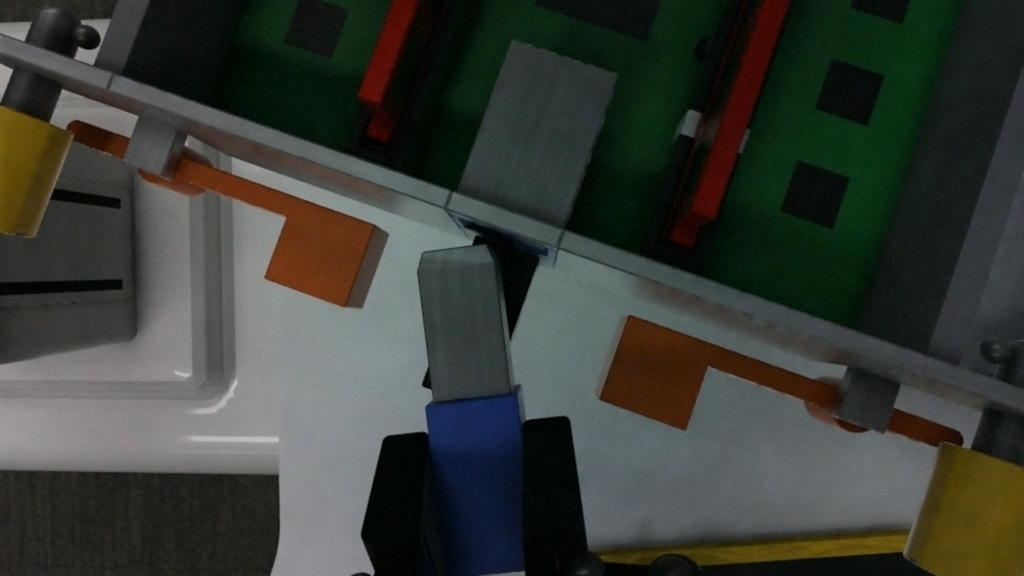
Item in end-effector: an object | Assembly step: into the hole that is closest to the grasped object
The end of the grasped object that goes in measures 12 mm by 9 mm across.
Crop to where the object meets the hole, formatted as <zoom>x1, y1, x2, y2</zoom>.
<zoom>180, 110, 590, 520</zoom>
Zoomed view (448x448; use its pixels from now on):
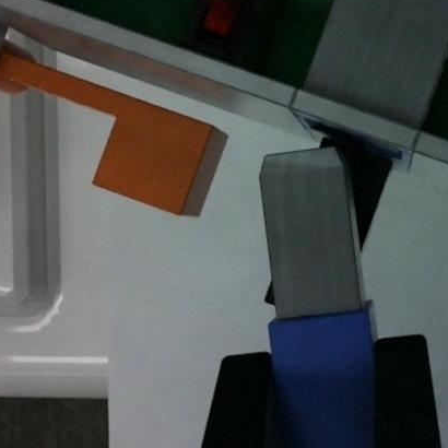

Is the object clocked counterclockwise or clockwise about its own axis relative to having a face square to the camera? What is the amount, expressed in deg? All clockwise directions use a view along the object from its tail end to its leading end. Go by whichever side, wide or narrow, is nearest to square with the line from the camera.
Counterclockwise, 8 degrees

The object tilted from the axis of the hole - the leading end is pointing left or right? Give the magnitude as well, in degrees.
Left, 27 degrees

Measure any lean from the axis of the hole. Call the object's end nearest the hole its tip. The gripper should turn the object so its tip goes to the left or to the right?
So the tip goes to the right.

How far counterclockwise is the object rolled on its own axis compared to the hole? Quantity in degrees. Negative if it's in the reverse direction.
1

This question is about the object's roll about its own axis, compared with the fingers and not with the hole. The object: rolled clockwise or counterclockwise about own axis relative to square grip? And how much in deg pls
0 degrees
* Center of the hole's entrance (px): x=355, y=139
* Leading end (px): x=303, y=151
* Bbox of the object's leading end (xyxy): [259, 144, 343, 157]
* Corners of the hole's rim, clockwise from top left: x=308, y=118, x=398, y=150, x=397, y=158, x=316, y=129
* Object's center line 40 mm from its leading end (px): x=337, y=428
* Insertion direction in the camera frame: [0.34, -0.94, 0.04]
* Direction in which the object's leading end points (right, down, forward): [-0.12, -0.99, 0.01]
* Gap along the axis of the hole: 4 mm
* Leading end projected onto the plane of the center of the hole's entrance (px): x=313, y=124
